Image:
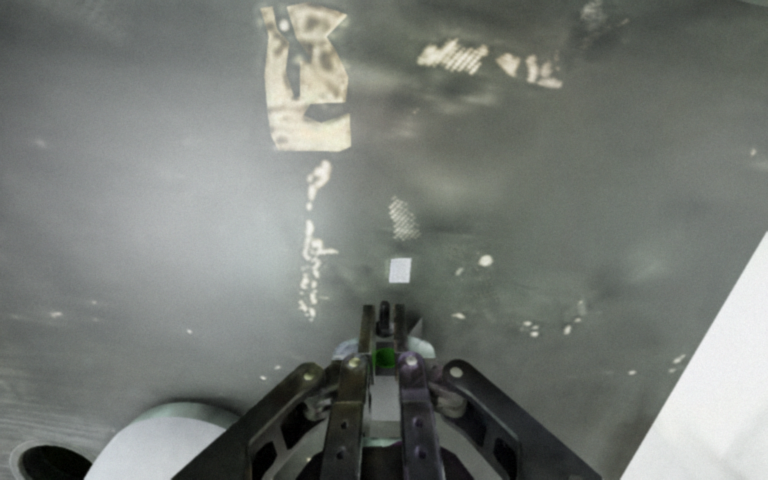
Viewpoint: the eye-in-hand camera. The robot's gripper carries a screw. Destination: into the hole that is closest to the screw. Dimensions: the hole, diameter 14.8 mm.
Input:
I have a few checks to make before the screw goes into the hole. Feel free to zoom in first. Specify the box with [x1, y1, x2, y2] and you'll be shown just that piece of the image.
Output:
[320, 260, 440, 380]
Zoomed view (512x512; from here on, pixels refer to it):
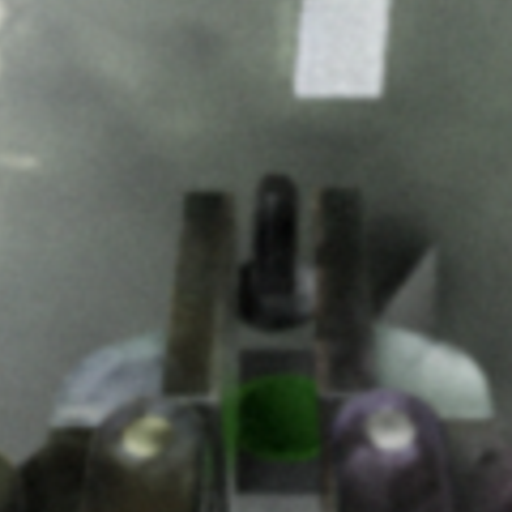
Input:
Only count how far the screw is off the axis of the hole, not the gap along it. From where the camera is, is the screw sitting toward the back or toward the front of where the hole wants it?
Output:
back
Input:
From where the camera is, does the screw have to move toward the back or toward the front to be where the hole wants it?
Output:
front
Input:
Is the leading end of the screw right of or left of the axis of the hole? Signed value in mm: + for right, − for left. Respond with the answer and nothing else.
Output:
-2
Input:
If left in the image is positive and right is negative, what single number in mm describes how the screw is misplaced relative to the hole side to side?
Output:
+2 mm
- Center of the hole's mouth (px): (285, 416)
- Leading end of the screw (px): (272, 314)
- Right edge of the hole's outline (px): (337, 415)
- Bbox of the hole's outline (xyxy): [233, 381, 337, 454]
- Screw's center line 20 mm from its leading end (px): (275, 193)
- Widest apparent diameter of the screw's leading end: 81 px
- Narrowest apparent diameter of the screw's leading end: 55 px
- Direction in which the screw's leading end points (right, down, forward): [-0.02, 0.93, 0.37]
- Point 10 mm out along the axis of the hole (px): (284, 357)
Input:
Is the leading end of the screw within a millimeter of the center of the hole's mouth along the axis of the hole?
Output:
No
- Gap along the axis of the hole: 15 mm
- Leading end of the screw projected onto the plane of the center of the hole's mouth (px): (273, 405)
